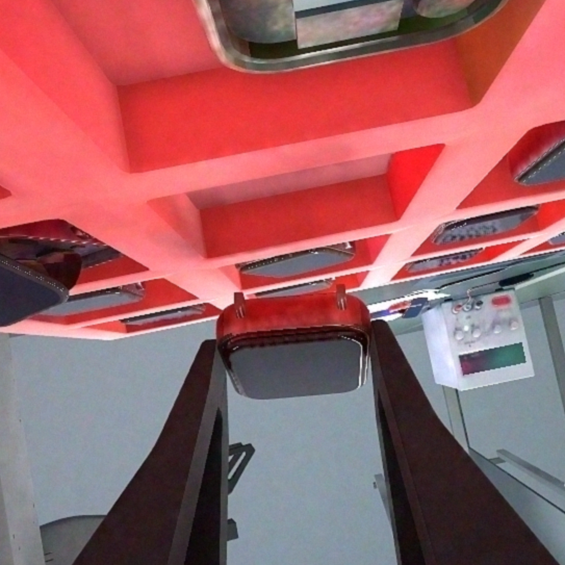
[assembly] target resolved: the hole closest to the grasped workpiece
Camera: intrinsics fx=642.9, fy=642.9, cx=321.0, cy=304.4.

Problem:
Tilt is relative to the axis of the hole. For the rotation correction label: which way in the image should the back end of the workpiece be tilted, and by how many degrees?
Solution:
Right, 6°
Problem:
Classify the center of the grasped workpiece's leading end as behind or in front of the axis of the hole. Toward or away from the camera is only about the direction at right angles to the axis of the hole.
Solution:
behind
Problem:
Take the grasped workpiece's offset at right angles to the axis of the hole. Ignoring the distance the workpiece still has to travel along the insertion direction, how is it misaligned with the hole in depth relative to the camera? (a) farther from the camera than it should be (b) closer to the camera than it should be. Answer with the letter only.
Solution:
a
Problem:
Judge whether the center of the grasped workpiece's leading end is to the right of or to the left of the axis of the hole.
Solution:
left
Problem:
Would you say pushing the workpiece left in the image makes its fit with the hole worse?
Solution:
Yes
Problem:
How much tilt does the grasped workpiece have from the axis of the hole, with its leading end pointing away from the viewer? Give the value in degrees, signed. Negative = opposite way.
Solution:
23
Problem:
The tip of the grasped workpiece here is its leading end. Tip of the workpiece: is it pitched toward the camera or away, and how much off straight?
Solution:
Away, 23°
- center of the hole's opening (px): x=300, y=214
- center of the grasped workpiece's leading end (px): x=295, y=325
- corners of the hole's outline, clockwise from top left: x=141, y=202, x=450, y=142, x=399, y=222, x=204, y=261
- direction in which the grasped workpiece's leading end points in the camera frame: [-0.08, -0.88, 0.46]
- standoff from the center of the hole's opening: 24 mm
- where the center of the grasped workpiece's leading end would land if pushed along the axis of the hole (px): x=277, y=235
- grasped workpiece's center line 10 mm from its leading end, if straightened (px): x=303, y=364
